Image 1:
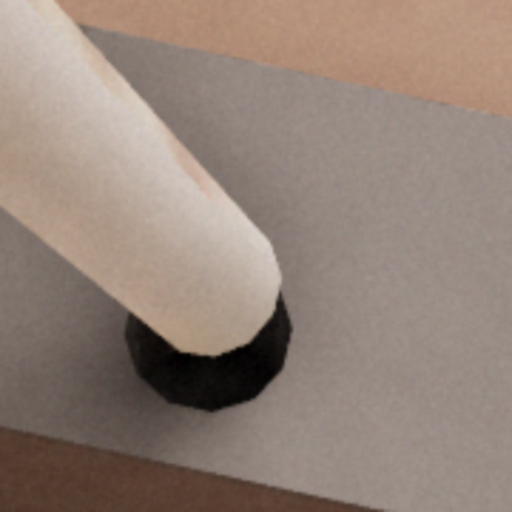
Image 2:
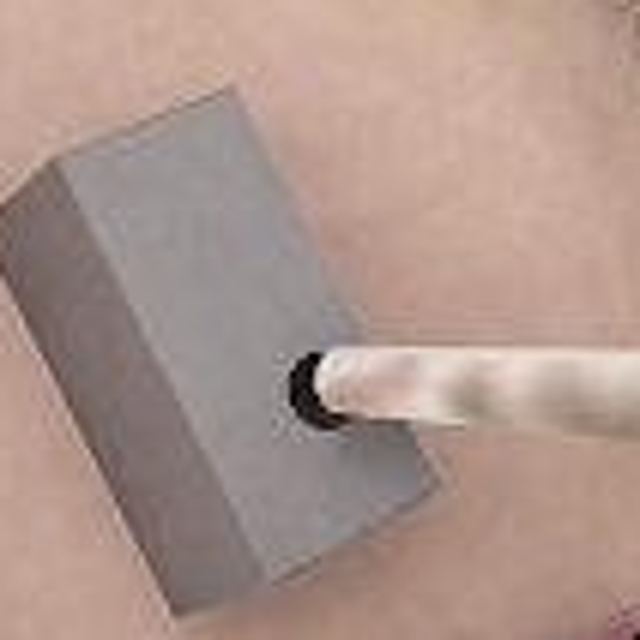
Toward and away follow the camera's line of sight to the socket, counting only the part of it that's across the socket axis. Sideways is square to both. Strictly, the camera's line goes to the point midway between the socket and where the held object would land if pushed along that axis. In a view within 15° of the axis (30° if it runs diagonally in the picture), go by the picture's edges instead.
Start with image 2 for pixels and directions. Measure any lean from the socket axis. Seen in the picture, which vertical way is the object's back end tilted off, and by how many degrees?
Down, 18°

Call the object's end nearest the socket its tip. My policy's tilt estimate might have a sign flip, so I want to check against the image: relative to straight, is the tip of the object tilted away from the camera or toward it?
The tip is tilted toward the camera.
